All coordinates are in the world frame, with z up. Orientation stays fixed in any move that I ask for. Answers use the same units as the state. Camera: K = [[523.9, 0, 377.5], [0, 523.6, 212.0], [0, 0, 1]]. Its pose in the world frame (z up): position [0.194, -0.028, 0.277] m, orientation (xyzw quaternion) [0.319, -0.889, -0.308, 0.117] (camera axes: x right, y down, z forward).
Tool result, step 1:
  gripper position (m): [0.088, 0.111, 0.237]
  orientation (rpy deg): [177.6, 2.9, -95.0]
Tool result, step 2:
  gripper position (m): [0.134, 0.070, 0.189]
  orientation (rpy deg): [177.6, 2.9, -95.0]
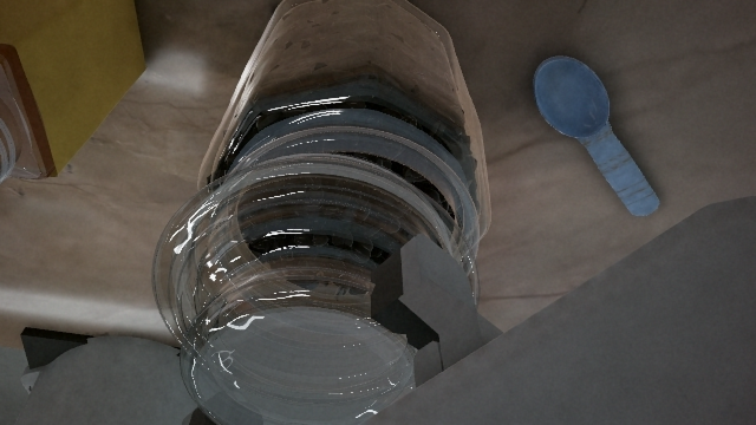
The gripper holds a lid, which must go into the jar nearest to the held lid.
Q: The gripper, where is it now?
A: [0.134, 0.070, 0.189]

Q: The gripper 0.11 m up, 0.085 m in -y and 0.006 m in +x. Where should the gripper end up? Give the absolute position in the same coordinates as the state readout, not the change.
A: [0.140, -0.015, 0.299]

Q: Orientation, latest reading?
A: [177.6, 2.9, -95.0]

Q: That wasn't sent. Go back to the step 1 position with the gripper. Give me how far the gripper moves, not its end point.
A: [-0.046, 0.041, 0.048]
